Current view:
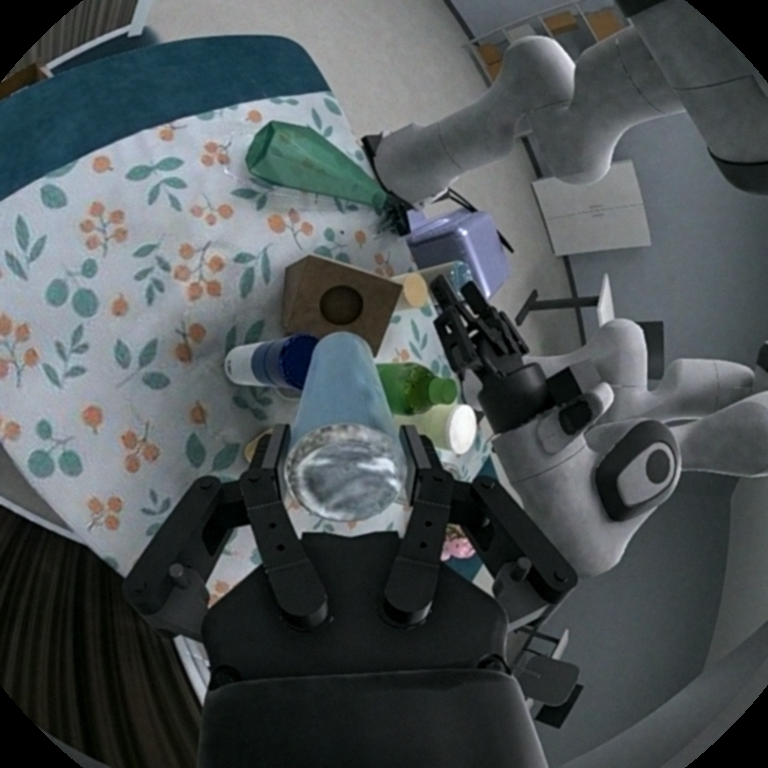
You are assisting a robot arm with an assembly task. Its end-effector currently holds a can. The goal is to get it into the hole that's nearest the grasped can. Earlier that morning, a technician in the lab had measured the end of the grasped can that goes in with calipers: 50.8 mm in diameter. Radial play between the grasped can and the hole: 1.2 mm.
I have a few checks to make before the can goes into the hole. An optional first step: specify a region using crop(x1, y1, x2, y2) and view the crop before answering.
crop(170, 200, 510, 540)
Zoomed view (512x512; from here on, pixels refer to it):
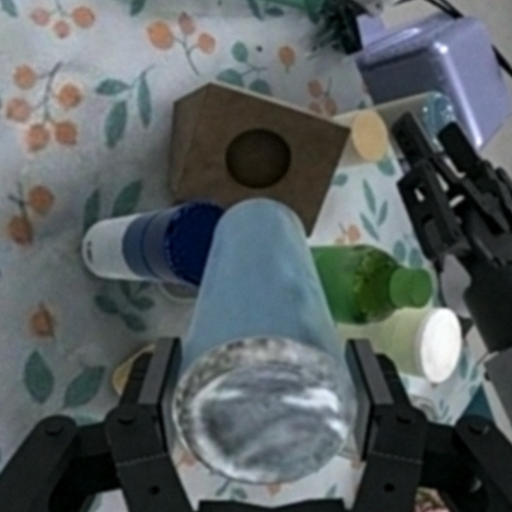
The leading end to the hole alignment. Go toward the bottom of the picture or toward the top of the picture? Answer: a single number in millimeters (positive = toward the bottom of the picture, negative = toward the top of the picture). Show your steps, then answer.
Leading end at [259, 243], hole at [258, 163]
Gap along the axis ≈ 117.7 mm
Pushed straight in, it lands at [257, 189]
Its miss has a component of 26.1 px toward the bottom of the picture
Scale that way ≈ 1.28 px/mm
Offset = 26.1 / 1.28 = 20.4 mm
So: -20.4
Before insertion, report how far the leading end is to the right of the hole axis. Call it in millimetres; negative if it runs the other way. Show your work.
Leading end at [259, 243], hole at [258, 163]
Gap along the axis ≈ 117.7 mm
Pushed straight in, it lands at [257, 189]
Its miss has a component of 1.2 px to the left
Scale that way ≈ 1.32 px/mm
Offset = 1.2 / 1.32 = 0.9 mm
So: -0.9
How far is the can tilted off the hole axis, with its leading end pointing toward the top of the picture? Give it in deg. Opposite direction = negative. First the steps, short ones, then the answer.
Leading end at [259, 243]
50 mm back along its center line: [260, 281]
If it were straight, that would be at [261, 281]
The difference has a component of 0.1 px toward the top of the picture
At about 1.99 px/mm, that's 0.1 / 1.99 = 0.1 mm
Its rear end leans asin(0.1 / 50) = 0° that way
So: 0
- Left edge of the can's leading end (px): [213, 245]
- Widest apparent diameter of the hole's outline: 70 px
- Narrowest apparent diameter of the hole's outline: 68 px
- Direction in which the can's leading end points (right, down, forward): [-0.12, -0.41, 0.90]
